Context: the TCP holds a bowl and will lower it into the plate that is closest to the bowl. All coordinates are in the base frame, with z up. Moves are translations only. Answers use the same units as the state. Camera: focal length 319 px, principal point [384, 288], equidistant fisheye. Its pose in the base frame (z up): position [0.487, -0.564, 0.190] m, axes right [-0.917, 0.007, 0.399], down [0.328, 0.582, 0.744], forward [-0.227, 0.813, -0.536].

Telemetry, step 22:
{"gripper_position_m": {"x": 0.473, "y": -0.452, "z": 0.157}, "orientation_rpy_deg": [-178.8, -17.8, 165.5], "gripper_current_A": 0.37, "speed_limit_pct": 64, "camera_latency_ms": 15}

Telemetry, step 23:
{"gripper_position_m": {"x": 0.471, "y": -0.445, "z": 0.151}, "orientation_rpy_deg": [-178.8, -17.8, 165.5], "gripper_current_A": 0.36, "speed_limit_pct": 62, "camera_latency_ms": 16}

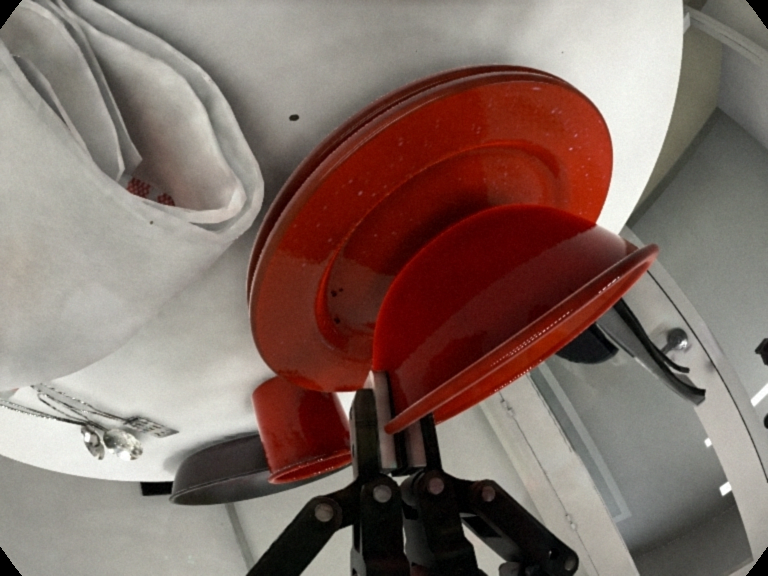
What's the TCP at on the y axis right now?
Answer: -0.445 m
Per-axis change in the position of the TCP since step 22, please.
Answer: {"x": -0.002, "y": 0.007, "z": -0.006}
